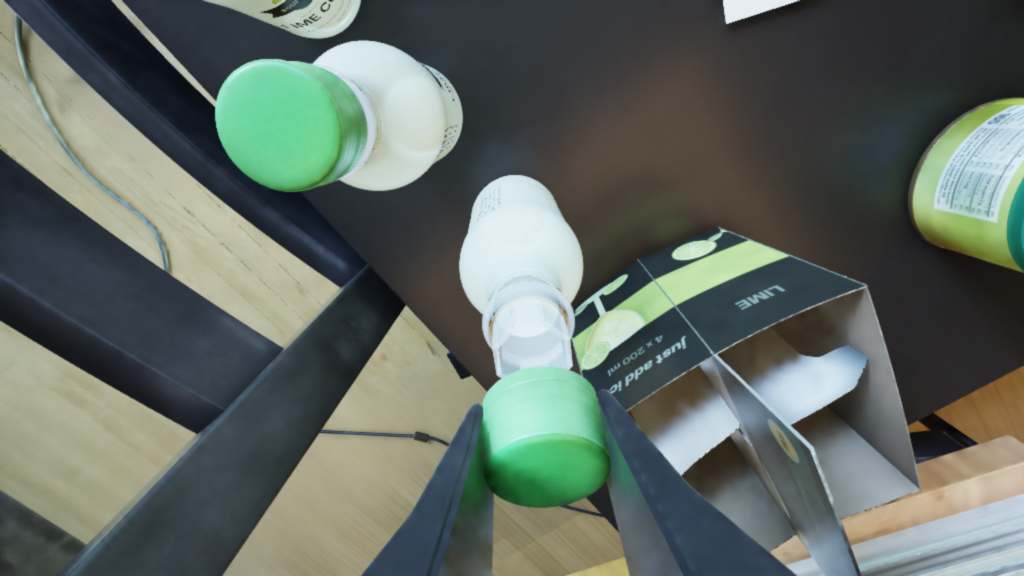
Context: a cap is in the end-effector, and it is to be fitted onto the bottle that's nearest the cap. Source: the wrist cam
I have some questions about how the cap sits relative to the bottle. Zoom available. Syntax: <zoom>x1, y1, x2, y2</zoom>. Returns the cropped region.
<zoom>400, 260, 660, 520</zoom>
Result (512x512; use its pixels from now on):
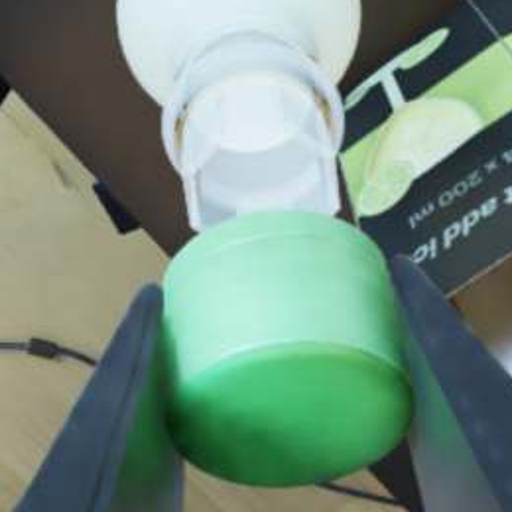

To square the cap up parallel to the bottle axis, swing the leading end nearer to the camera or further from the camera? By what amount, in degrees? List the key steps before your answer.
Leading end at (275, 290)
10 mm back along its center line: (284, 366)
If it were straight, that would be at (283, 349)
The difference has a component of 18.4 px further from the camera
At about 7.8 px/mm, that's 18.4 / 7.8 = 2.4 mm
Its rear end leans asin(2.4 / 10) = 14° that way, so its leading end points nearer to the camera
Answer: further, 14 degrees

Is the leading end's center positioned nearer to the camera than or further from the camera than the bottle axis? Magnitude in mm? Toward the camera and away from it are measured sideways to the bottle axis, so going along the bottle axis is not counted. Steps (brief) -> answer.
Leading end at (275, 290), bottle at (261, 190)
Gap along the axis ≈ 14.3 mm
Pushed straight on, it lands at (266, 221)
Its miss has a component of 31.4 px further from the camera
Scale that way ≈ 6.84 px/mm
Offset = 31.4 / 6.84 = 4.6 mm
Answer: further, 4.6 mm

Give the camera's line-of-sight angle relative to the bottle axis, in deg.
30 degrees

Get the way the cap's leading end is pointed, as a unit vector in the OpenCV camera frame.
[-0.05, -0.57, 0.82]
